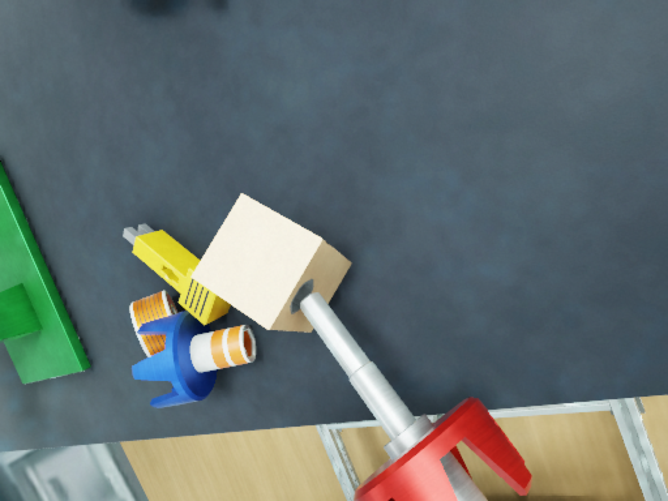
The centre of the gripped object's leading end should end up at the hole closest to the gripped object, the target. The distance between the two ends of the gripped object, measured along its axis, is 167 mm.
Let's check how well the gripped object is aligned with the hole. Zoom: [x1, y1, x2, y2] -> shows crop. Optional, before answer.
[240, 220, 390, 370]
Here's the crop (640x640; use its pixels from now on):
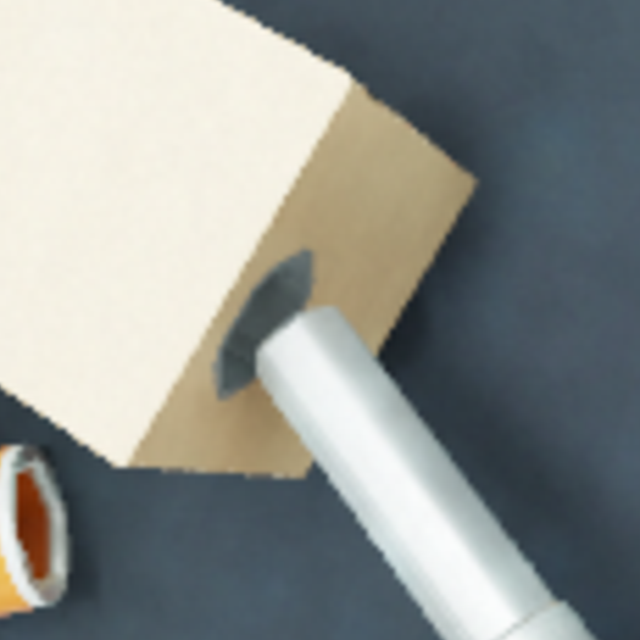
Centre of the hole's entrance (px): [265, 324]
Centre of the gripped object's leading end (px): [292, 334]
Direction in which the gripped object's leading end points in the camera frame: [-0.58, -0.71, 0.40]
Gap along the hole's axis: 4 mm
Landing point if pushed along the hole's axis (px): [258, 313]
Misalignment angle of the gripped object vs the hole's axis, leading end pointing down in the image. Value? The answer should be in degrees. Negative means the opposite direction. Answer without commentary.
-20.3
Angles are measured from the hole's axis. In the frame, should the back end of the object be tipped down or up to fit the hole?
up
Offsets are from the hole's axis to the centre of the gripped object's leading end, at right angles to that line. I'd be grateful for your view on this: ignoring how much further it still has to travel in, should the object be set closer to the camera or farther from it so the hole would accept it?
farther
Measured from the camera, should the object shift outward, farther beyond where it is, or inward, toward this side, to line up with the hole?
Outward
